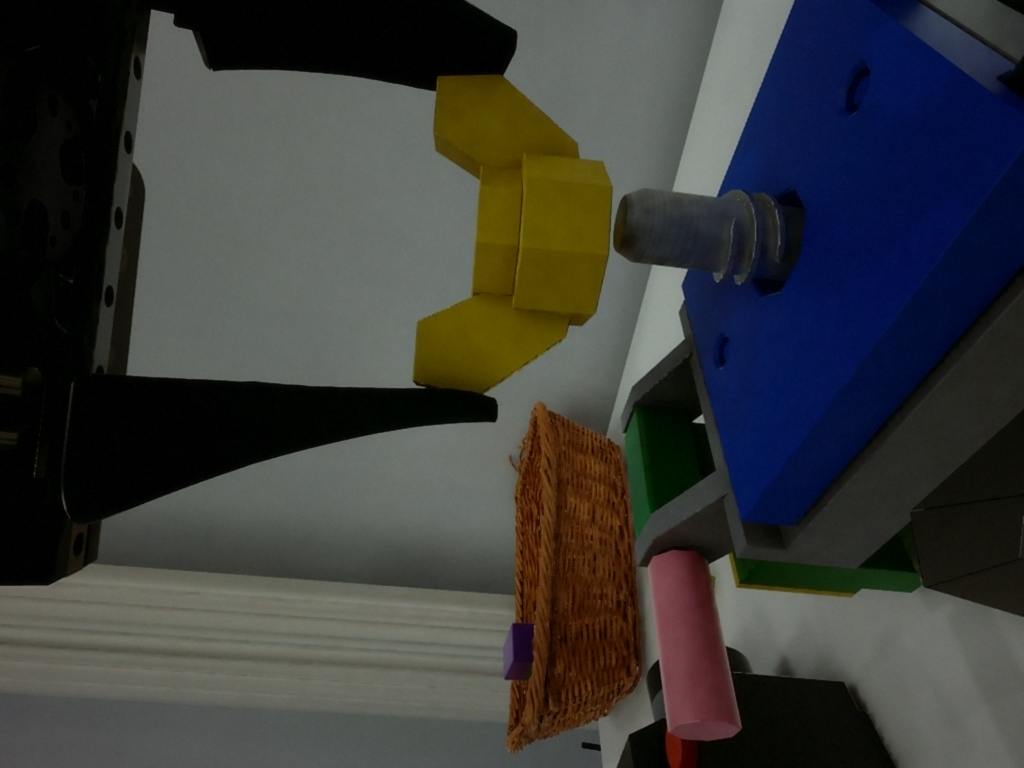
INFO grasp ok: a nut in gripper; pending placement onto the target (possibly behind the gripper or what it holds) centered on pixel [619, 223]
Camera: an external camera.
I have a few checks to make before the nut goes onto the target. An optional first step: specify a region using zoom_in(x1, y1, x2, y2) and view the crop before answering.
zoom_in(370, 70, 690, 390)
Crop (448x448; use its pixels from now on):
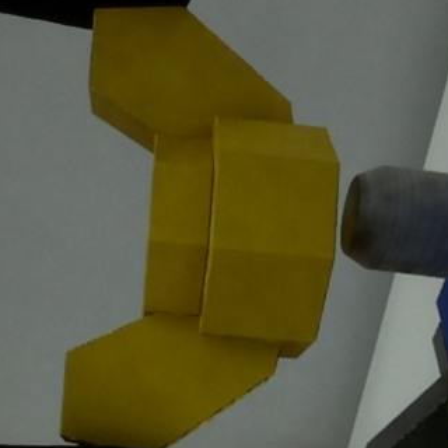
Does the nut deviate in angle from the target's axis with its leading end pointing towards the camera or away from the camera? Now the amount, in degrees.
away, 1°
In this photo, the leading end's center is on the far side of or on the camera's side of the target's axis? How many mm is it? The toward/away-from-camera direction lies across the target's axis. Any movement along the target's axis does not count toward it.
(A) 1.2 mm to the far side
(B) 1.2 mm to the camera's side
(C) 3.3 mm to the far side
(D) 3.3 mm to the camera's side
C
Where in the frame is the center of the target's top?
(349, 214)
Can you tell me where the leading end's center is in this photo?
(314, 248)
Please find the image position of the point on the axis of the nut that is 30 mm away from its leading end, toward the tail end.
(129, 231)
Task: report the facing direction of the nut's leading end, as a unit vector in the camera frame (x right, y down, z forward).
[0.99, 0.07, 0.07]
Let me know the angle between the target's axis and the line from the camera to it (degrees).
79°
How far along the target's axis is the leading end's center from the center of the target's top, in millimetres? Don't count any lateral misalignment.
4.1 mm
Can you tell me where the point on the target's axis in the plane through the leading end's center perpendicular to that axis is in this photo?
(323, 211)
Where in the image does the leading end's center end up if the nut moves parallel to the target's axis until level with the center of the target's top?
(339, 251)
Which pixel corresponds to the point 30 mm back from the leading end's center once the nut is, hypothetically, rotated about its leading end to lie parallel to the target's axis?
(129, 225)
